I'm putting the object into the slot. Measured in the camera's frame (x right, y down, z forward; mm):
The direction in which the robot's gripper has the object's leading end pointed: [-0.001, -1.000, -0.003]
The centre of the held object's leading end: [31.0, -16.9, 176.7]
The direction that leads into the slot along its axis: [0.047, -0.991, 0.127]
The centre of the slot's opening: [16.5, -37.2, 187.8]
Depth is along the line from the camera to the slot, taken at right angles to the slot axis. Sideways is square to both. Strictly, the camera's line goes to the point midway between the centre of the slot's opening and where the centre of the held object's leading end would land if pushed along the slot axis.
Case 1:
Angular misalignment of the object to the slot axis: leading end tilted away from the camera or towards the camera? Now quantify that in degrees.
8° towards

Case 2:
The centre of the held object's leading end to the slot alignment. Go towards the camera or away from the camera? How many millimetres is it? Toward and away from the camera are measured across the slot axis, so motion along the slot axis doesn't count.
6.6 mm away

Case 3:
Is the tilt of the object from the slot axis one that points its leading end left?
Yes

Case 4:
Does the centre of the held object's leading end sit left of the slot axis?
No
